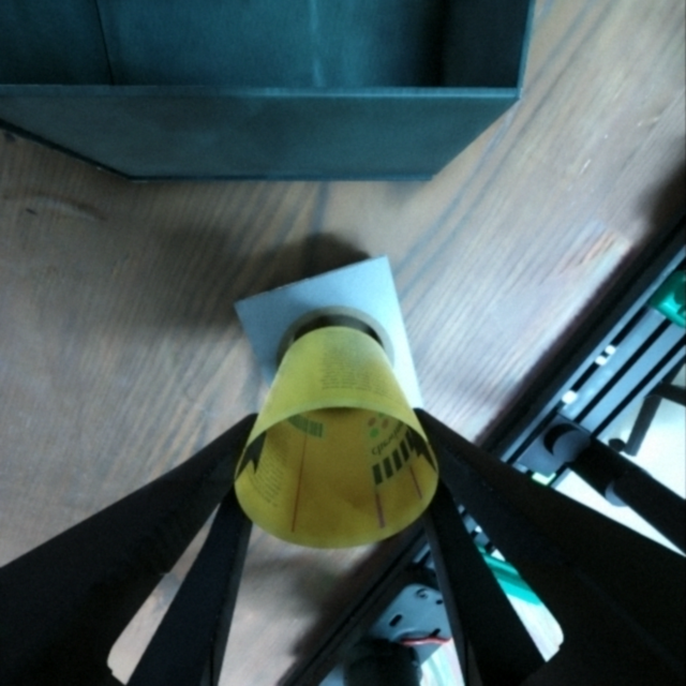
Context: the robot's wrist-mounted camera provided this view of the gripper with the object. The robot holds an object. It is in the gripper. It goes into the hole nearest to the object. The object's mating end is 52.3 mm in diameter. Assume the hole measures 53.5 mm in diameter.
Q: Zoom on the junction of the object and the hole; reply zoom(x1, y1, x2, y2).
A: zoom(210, 270, 490, 550)
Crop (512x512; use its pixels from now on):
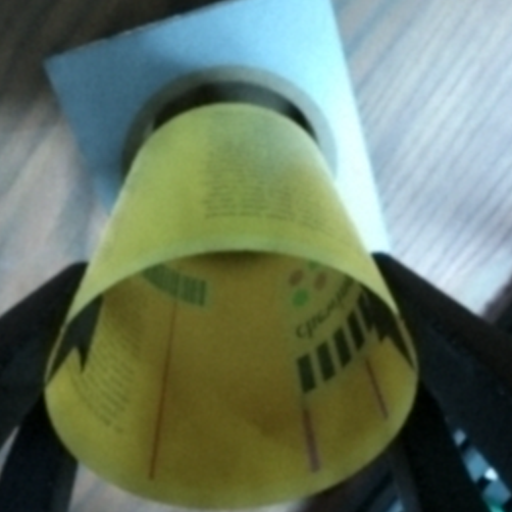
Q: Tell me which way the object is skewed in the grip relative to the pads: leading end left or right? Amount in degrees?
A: 0 degrees
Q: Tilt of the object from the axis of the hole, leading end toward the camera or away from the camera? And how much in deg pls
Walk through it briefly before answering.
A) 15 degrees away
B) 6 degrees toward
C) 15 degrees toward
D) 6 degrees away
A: If it were straight, the object would be seen about 23° from end-on
It's seen about 29° from end-on
Its back end leans 29 - 23 = 6° away from the camera, so its leading end points toward the camera
Final answer: B
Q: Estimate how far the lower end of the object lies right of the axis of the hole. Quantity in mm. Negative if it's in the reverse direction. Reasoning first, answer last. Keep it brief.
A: Leading end at [229, 186], hole at [230, 170]
Gap along the axis ≈ 10.6 mm
Pushed straight in, it lands at [228, 171]
Its miss has a component of 1.1 px left
Scale that way ≈ 3.47 px/mm
Offset = 1.1 / 3.47 = 0.3 mm
Final answer: -0.3
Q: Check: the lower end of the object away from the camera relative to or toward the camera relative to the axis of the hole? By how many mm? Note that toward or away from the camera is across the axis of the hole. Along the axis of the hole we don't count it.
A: 0.5 mm away
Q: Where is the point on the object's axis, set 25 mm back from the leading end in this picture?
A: [230, 241]
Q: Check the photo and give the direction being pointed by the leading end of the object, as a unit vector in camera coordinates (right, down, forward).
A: [-0.04, -0.38, 0.92]
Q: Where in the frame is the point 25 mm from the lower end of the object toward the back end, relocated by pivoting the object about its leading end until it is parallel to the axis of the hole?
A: [229, 230]
